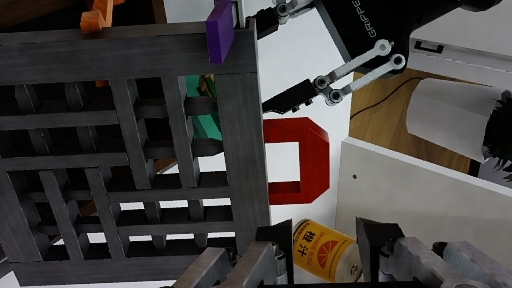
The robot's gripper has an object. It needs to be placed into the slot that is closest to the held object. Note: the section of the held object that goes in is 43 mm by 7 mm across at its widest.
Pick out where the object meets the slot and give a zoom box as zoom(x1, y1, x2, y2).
zoom(150, 60, 250, 160)
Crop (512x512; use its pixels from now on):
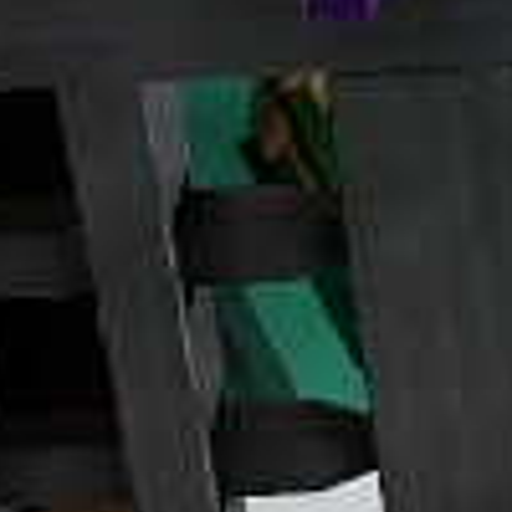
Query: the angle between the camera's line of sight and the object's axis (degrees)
10 degrees
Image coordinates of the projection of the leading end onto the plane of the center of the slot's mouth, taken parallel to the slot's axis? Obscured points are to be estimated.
[286, 271]
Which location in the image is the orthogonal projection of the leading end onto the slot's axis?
[358, 203]
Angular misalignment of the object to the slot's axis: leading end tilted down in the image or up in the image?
Up
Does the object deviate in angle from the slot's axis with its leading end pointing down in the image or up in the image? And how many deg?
Up, 6 degrees
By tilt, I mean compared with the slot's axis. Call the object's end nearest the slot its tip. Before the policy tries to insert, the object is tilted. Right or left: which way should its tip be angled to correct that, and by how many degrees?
Left, 12 degrees
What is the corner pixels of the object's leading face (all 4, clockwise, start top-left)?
[246, 120], [286, 101], [414, 346], [374, 366]
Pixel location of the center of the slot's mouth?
[314, 243]
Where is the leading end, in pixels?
[330, 233]
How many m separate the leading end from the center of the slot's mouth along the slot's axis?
0.0254 m
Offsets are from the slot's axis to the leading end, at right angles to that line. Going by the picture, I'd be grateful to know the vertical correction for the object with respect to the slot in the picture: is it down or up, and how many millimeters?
Up, 5.3 mm
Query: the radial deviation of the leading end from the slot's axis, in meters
0.0069 m
